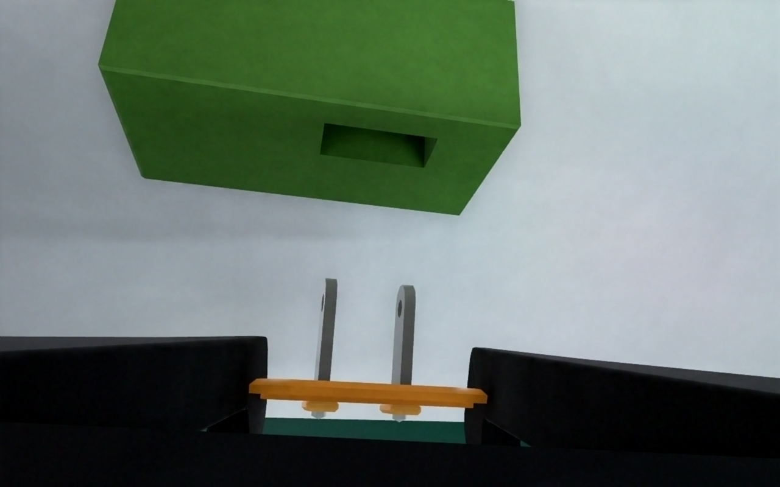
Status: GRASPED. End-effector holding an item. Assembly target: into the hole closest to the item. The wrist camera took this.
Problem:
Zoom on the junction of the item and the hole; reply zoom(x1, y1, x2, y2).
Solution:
zoom(100, 17, 570, 487)
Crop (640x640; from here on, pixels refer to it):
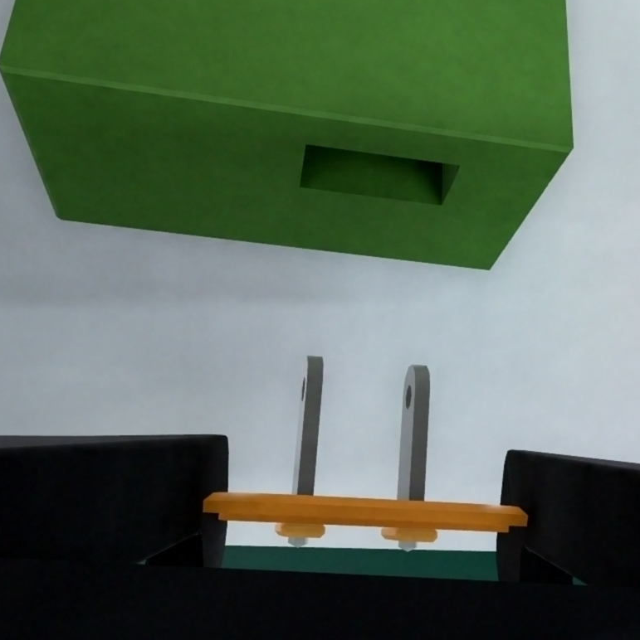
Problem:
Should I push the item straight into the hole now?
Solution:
No. Swing the item's back end 8° to the near side, pivoting on its leading end. Twist it 2° counterclockwise, as seen from its back end. Shift the item 10 mm to the near side. Then slide it straight in.
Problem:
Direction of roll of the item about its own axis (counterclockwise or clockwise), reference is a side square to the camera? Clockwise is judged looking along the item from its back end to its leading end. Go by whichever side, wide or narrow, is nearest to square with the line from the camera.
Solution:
clockwise
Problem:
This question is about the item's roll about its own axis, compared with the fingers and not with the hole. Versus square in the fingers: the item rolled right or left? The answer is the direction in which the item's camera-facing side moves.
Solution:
right
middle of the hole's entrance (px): x=377, y=176
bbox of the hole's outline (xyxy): [299, 144, 461, 205]
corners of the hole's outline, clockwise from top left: x=305, y=144, x=461, y=165, x=442, y=205, x=299, y=187
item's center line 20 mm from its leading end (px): x=357, y=539
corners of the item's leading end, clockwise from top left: x=308, y=352, x=430, y=362, x=419, y=370, x=303, y=361
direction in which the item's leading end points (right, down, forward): [0.04, -0.97, 0.25]
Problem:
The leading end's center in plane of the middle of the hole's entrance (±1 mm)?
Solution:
no
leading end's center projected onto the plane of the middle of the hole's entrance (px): x=373, y=220
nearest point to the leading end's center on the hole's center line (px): x=369, y=329
